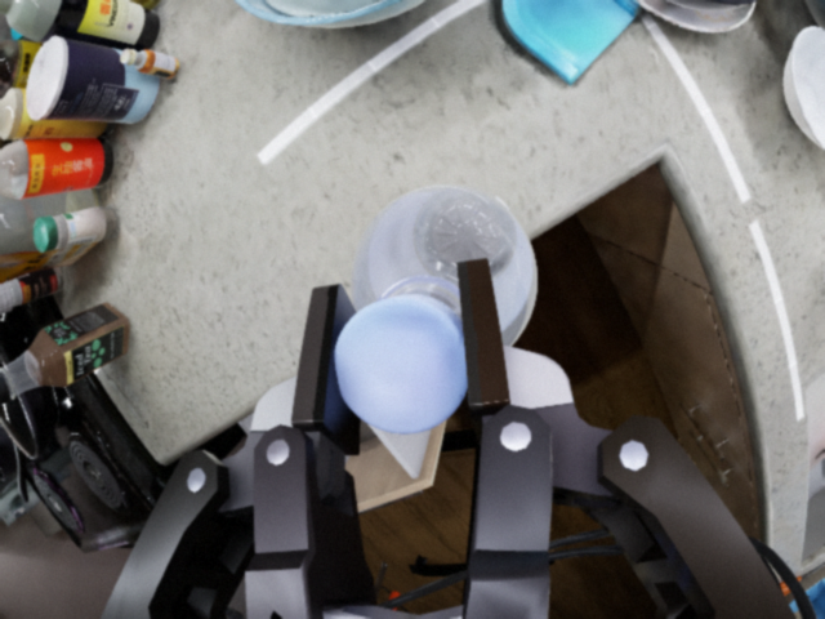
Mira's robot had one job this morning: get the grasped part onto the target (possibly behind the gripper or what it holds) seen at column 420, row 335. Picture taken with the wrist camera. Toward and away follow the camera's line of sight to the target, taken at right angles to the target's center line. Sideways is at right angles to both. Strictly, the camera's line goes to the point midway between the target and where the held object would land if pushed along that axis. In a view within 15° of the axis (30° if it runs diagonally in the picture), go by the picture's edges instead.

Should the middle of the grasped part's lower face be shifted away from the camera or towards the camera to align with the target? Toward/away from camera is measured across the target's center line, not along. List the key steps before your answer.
Leading end at (412, 353), target at (420, 335)
Gap along the axis ≈ 6.0 mm
Pushed straight on, it lands at (416, 344)
Its miss has a component of 10.1 px away from the camera
Scale that way ≈ 3.44 px/mm
Offset = 10.1 / 3.44 = 2.9 mm
=> towards
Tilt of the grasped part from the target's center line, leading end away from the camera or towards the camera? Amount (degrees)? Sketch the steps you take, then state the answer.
Leading end at (412, 353)
10 mm back along its center line: (405, 361)
If it were straight, that would be at (404, 370)
The difference has a component of 8.8 px towards the camera
At about 3.84 px/mm, that's 8.8 / 3.84 = 2.3 mm
Its tail end leans asin(2.3 / 10) = 13° that way, so its leading end points away from the camera
=> 13° away
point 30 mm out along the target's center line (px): (396, 390)
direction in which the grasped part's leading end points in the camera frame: [0.15, -0.06, 0.99]
